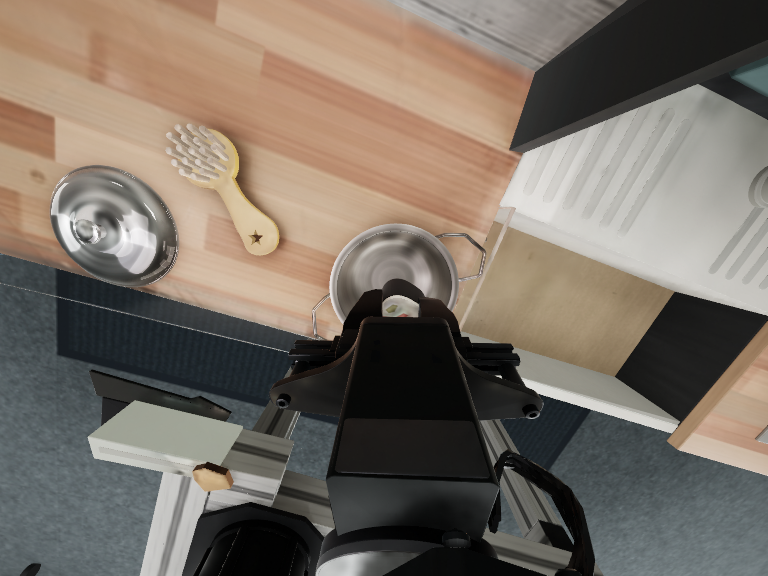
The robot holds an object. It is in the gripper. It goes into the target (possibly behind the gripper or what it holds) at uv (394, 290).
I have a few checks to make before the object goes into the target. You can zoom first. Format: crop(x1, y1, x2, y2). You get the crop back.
crop(300, 170, 530, 400)
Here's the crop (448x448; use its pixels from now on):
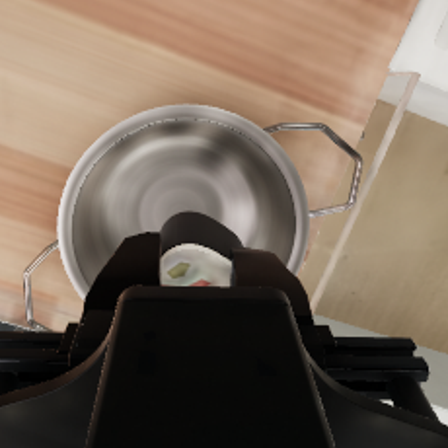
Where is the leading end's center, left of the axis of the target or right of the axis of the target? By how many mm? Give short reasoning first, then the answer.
Leading end at (191, 256), target at (184, 235)
Gap along the axis ≈ 23.0 mm
Pushed straight in, it lands at (186, 235)
Its miss has a component of 1.1 px right
Scale that way ≈ 2.64 px/mm
Offset = 1.1 / 2.64 = 0.4 mm
Final answer: right, 0.4 mm
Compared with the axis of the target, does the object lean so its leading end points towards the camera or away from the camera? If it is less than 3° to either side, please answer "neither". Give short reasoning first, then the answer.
Leading end at (191, 256)
10 mm back along its center line: (191, 273)
If it were straight, that would be at (194, 267)
The difference has a component of 6.2 px away from the camera
At about 2.96 px/mm, that's 6.2 / 2.96 = 2.1 mm
Its rear end leans asin(2.1 / 10) = 12° that way, so its leading end points towards the camera
Final answer: towards
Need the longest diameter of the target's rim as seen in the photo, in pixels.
225 px
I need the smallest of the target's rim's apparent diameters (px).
215 px
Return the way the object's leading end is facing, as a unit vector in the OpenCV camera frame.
[0.05, -0.50, 0.86]
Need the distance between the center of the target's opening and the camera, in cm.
18.4 cm
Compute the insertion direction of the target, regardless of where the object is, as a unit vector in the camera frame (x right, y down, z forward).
[-0.03, -0.29, 0.96]
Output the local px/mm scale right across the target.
2.6
